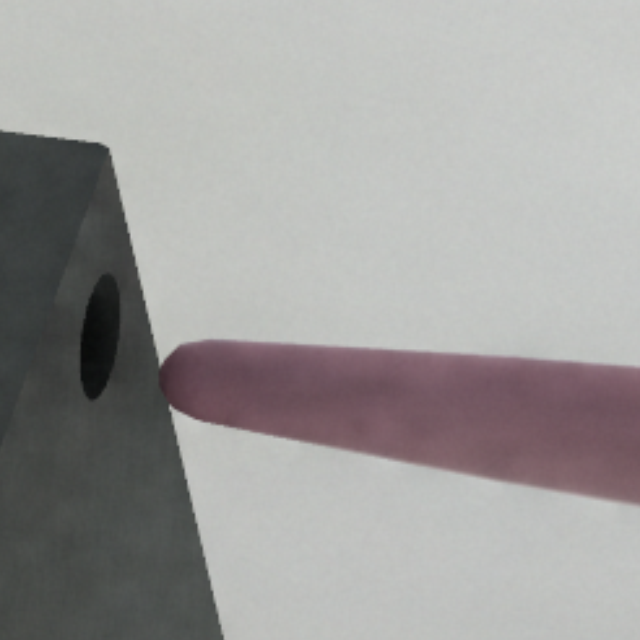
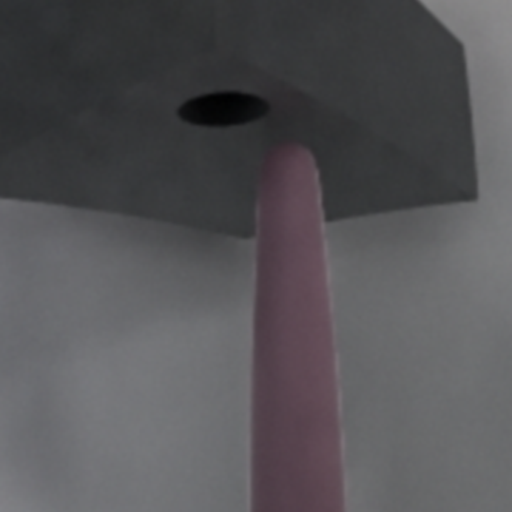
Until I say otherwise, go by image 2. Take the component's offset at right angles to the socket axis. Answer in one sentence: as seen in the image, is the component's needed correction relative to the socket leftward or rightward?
Its needed correction is leftward.

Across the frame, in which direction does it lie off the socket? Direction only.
right

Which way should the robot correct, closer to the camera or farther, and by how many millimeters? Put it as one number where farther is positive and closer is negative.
-3.9 mm

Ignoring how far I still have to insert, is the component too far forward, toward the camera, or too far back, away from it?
It's too far back.

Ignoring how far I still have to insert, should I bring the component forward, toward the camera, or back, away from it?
I should bring it forward.
